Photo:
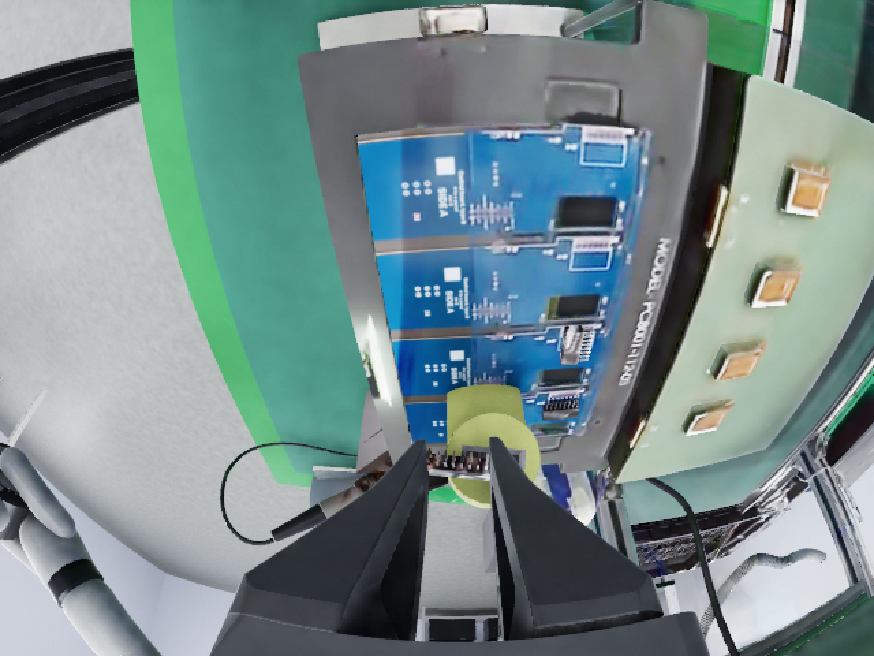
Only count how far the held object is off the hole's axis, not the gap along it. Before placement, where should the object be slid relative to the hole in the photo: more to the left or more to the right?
It should be slid more to the right.
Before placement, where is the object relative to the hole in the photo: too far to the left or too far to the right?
It's too far to the left.
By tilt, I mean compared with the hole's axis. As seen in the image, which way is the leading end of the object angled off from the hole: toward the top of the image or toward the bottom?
bottom
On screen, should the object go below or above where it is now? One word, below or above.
above
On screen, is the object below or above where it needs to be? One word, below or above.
below
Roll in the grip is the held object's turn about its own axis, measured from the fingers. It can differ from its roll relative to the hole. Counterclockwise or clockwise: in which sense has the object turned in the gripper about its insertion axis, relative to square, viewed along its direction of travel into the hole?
Clockwise
